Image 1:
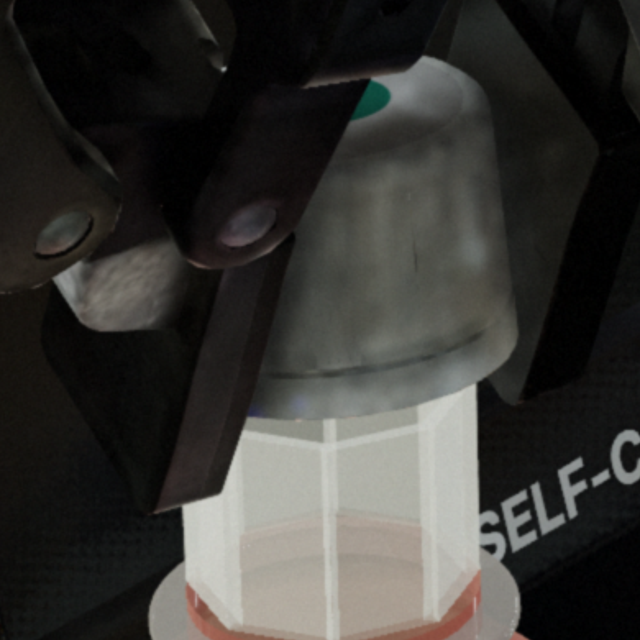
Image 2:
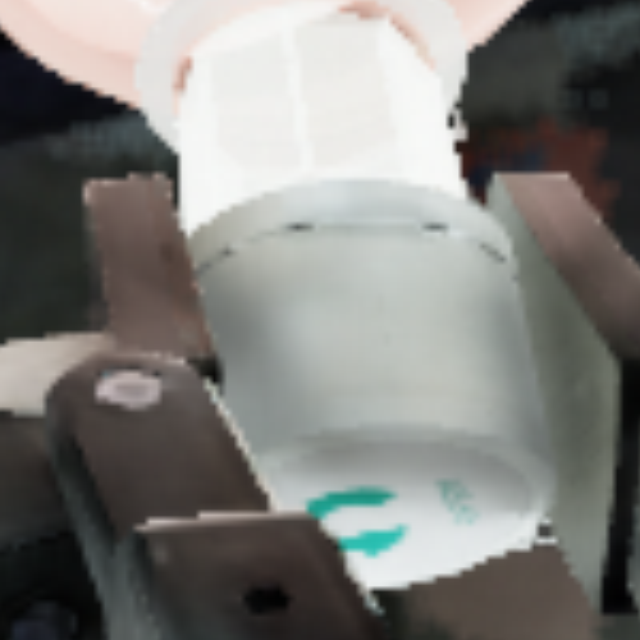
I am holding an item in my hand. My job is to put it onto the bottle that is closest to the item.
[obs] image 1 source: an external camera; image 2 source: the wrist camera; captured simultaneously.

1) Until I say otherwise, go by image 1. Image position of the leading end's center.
(338, 352)

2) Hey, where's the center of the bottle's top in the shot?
(327, 380)

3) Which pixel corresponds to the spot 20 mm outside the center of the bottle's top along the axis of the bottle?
(317, 174)

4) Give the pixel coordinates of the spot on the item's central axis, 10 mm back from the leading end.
(327, 247)

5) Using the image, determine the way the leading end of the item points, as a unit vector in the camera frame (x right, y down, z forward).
[0.09, 0.91, 0.41]

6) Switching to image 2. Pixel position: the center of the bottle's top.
(327, 256)

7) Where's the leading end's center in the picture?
(335, 274)

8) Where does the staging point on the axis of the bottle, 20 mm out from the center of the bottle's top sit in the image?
(358, 448)

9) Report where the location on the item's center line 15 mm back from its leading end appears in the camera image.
(360, 426)

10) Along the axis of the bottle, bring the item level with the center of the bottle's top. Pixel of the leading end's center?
(329, 242)

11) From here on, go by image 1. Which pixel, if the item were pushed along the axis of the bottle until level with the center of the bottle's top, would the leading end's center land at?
(340, 389)

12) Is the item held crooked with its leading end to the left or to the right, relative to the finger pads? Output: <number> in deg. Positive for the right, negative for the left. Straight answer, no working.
0

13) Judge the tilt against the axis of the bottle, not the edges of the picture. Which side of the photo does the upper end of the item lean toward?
The left.

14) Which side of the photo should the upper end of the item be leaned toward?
The right.

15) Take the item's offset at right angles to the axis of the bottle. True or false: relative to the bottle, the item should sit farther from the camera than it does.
True

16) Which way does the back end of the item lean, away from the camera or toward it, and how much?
Away from the camera, 3 degrees.

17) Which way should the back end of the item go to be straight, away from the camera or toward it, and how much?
Toward the camera, 3 degrees.

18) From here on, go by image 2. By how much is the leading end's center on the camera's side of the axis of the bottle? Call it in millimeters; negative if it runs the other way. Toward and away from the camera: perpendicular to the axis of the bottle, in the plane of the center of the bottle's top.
2
